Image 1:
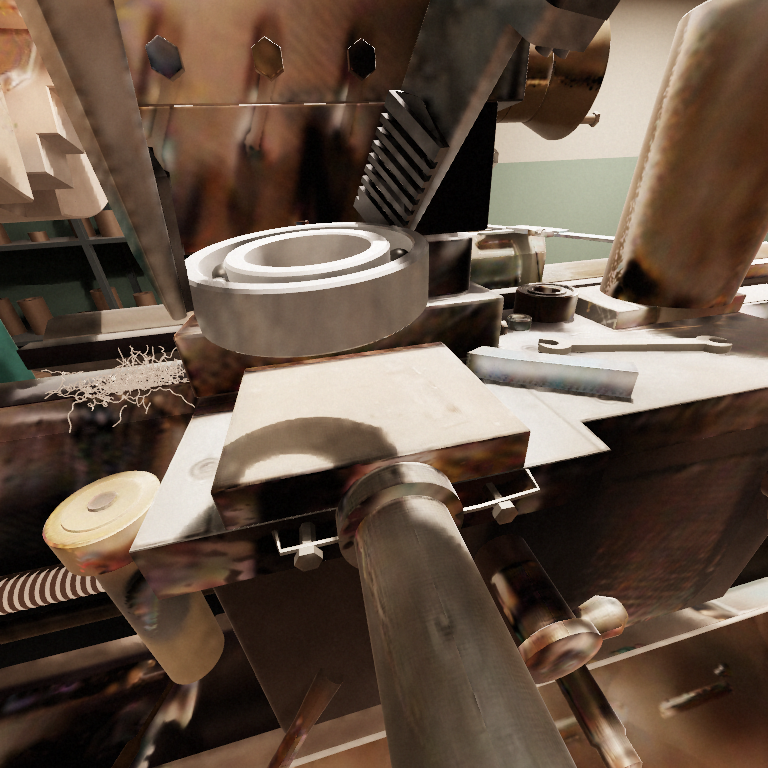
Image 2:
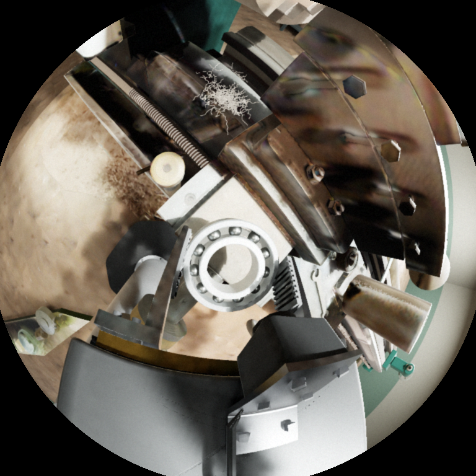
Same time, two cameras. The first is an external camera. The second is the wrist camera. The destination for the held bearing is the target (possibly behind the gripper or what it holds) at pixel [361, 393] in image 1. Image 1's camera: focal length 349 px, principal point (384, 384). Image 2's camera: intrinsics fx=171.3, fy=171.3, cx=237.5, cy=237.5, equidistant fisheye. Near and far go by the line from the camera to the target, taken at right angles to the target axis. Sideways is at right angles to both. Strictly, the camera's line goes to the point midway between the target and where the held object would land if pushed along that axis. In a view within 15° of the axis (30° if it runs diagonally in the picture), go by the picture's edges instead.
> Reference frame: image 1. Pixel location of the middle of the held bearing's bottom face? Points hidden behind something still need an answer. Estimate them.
(317, 302)
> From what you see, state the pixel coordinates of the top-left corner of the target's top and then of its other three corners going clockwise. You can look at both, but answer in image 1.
(243, 368), (442, 341), (533, 430), (207, 493)
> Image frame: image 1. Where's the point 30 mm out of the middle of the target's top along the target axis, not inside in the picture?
(355, 334)
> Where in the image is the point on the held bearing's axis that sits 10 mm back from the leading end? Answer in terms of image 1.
(312, 270)
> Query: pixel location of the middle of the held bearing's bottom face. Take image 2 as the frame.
(229, 262)
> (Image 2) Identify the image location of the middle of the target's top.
(243, 239)
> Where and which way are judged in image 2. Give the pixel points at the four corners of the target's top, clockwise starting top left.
(173, 233), (237, 172), (296, 244), (247, 300)
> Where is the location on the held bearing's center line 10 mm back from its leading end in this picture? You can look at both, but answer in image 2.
(231, 267)
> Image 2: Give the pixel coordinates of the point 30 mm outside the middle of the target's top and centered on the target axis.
(254, 243)
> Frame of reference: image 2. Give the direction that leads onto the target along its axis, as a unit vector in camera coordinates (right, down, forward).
[-0.32, -0.12, 0.94]
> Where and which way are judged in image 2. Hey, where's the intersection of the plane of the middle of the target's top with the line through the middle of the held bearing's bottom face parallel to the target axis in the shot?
(215, 250)
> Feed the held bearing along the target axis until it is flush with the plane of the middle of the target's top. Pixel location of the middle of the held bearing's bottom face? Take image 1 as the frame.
(337, 436)
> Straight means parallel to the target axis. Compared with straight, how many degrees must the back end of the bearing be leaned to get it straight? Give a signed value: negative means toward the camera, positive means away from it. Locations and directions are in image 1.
+6°
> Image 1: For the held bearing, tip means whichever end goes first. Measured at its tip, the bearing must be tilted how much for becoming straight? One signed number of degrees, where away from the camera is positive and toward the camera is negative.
-6°
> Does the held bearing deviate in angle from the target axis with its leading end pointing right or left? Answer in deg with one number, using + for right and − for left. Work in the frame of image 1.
1
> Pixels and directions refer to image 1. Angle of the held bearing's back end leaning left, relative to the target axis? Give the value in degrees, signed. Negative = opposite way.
1
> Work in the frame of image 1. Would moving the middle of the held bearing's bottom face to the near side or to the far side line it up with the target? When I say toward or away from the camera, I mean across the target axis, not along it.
Far side
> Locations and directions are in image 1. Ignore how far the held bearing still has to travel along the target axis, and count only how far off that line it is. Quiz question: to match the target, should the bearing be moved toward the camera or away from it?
Away from it
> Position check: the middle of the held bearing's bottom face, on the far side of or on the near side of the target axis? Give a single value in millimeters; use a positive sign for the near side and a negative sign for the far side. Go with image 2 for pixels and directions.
22.1
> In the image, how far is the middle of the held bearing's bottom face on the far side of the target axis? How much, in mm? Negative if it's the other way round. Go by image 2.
-22.1
